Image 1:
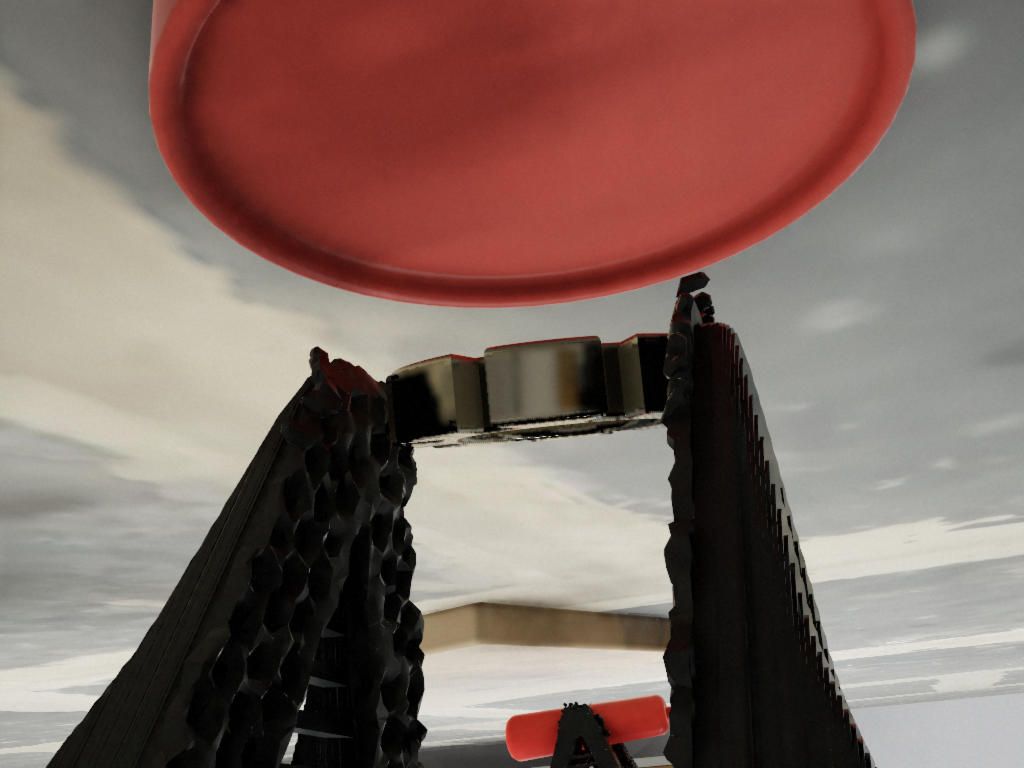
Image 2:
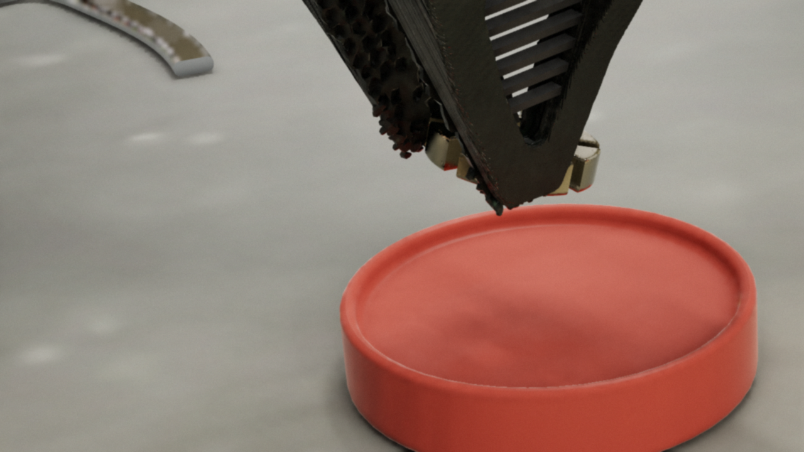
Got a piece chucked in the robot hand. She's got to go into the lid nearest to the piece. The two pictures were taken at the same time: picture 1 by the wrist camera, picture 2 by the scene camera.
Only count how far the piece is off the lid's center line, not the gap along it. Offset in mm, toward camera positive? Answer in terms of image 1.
6.5 mm

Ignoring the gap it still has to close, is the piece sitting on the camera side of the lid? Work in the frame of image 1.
Yes

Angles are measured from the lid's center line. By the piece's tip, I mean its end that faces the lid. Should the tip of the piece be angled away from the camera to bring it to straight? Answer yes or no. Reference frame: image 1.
yes

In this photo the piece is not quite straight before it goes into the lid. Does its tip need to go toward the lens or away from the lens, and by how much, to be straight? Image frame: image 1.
Away from the lens, 14.9°
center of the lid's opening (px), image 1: (534, 152)
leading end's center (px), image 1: (555, 362)
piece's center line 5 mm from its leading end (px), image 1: (560, 408)
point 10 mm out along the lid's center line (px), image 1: (541, 221)
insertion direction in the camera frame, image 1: [-0.08, -0.93, 0.36]
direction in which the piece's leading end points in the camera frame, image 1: [-0.09, -0.99, 0.11]
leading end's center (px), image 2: (509, 164)
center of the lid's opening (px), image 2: (545, 288)
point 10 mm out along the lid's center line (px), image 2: (543, 248)
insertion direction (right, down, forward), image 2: [0.09, 0.90, 0.42]
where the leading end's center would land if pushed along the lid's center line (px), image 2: (518, 295)
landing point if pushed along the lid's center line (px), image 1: (530, 121)
